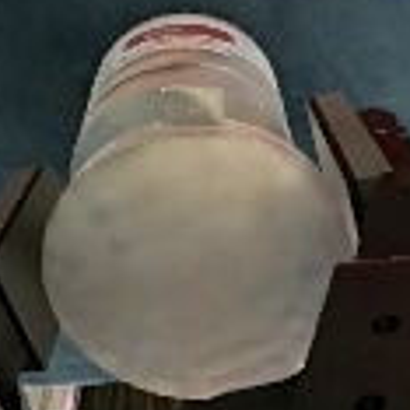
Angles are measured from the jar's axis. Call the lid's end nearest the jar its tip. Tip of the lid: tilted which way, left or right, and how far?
3° to the right

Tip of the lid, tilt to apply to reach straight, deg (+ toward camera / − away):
14°

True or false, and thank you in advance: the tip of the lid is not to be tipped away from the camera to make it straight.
True

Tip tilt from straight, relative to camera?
14° away from the camera.

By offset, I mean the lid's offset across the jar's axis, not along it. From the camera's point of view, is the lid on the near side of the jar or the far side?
The near side.

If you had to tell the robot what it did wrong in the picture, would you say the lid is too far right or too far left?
I'd say it's too far right.

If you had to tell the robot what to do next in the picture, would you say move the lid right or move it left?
I'd say move it left.

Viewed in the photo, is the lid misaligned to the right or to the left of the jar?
Right
